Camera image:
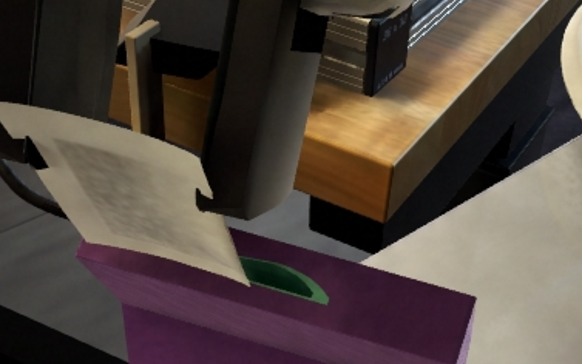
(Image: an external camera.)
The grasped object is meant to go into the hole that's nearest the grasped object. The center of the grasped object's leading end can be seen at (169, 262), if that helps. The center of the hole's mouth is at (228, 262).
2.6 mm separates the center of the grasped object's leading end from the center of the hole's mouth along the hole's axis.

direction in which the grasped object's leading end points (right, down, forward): [0.02, 0.32, 0.95]
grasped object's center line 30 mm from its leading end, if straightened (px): (105, 177)
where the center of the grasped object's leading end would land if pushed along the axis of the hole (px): (173, 268)
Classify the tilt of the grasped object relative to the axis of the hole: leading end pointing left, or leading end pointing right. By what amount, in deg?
left, 1°
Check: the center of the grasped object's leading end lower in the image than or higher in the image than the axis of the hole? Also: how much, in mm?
lower, 1 mm
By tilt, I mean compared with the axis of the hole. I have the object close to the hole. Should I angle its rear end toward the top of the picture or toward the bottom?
Bottom
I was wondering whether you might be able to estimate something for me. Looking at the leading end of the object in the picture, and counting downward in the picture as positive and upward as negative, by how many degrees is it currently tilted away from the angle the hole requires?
+5°
